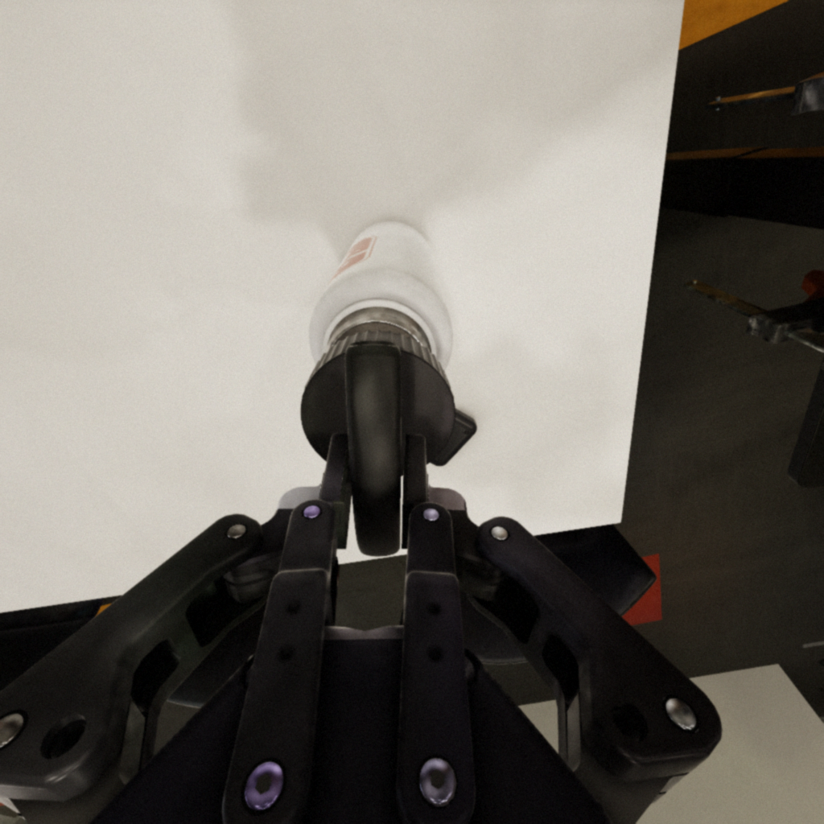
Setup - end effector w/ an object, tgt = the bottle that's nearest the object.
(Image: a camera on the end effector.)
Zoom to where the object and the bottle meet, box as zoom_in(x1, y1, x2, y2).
zoom_in(210, 270, 560, 620)
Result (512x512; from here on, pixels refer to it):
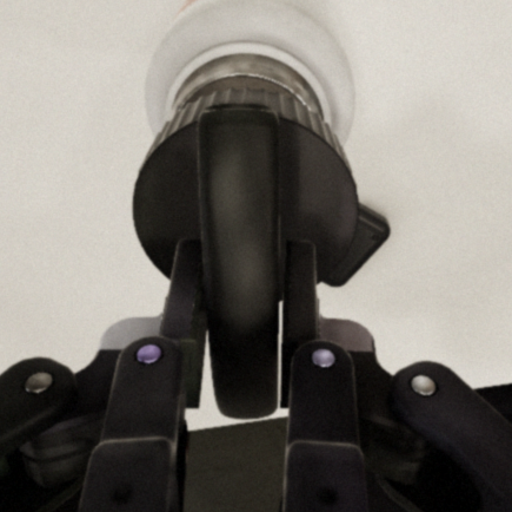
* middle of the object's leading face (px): (248, 184)
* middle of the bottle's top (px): (245, 146)
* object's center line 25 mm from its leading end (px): (246, 224)
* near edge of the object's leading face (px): (260, 87)
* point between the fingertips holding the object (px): (246, 269)
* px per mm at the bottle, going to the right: 2.7
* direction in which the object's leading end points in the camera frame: [-0.05, -0.51, 0.86]
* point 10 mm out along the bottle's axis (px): (243, 159)
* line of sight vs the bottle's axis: 28 degrees
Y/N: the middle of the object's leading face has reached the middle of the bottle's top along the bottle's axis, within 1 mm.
no
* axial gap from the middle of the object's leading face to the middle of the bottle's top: 26.8 mm
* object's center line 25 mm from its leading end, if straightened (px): (244, 228)
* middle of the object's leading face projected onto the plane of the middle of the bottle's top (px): (252, 147)
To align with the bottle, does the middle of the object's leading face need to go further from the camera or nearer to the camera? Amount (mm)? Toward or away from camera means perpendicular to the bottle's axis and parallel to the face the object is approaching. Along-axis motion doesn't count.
0.2 mm nearer
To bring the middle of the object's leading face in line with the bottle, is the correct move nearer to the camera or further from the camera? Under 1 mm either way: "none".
none
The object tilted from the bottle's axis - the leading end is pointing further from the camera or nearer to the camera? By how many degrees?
3 degrees further
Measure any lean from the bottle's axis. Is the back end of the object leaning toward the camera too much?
Yes
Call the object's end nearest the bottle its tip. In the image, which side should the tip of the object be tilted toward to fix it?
Right
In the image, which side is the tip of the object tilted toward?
Left
